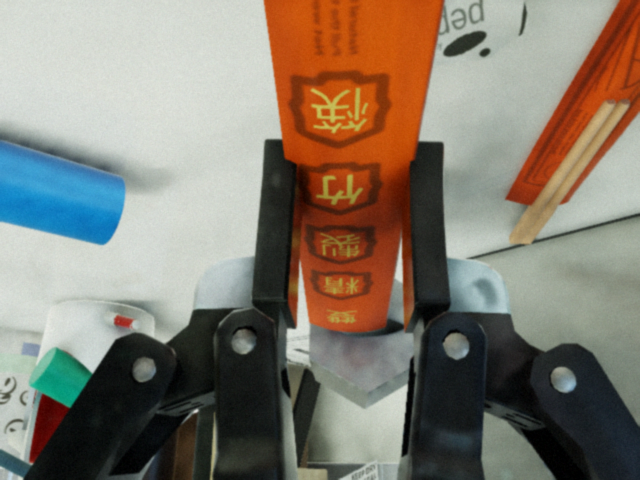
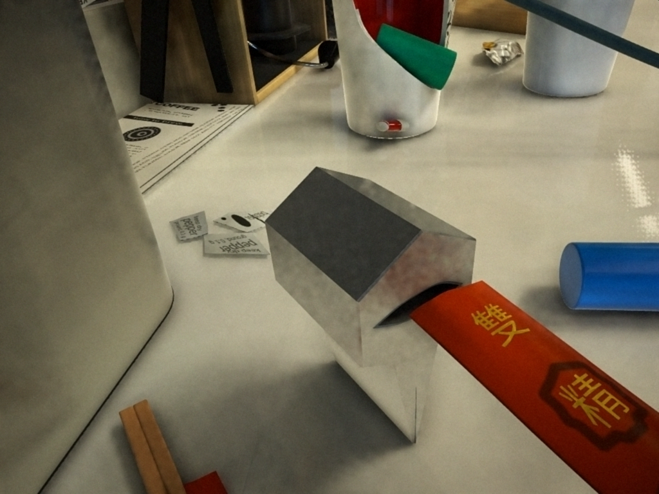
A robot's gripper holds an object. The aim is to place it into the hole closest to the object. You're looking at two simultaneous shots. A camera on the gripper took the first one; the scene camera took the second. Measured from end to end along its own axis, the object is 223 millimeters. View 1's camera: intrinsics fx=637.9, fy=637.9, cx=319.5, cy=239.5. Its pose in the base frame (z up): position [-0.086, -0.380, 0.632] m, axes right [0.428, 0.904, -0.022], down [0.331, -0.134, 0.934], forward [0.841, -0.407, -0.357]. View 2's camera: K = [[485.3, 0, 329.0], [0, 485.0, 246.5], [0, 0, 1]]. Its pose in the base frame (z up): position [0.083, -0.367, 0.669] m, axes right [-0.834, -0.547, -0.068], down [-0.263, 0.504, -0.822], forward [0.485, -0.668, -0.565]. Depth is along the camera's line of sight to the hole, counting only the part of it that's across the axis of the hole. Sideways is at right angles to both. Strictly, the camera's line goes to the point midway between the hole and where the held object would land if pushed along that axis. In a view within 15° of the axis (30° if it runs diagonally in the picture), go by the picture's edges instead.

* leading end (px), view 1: (347, 325)
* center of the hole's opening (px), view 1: (367, 325)
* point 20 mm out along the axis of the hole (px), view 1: (368, 311)
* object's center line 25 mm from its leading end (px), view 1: (348, 299)
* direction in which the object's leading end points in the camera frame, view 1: [0.03, 0.45, 0.89]
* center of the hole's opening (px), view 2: (420, 303)
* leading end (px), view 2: (445, 295)
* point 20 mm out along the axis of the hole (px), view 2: (477, 346)
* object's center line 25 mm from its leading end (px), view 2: (518, 357)
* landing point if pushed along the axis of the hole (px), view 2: (439, 291)
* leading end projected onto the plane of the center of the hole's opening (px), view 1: (347, 327)
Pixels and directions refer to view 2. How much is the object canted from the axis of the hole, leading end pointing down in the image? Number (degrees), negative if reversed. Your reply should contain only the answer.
-4
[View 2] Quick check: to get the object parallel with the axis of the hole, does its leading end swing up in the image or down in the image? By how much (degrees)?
4° down
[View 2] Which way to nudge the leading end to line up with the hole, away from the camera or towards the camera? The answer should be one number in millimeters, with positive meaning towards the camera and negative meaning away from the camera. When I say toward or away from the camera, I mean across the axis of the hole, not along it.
+4.0
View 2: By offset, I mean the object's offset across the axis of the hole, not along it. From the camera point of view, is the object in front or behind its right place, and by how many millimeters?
Behind, 4.0 mm
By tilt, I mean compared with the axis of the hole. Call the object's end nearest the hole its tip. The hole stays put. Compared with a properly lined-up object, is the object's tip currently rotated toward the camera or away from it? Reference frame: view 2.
The tip is rotated 4° toward the camera.
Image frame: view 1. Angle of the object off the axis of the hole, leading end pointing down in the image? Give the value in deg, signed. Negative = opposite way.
+6
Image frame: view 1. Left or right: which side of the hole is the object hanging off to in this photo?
left
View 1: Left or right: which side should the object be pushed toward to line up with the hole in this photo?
right
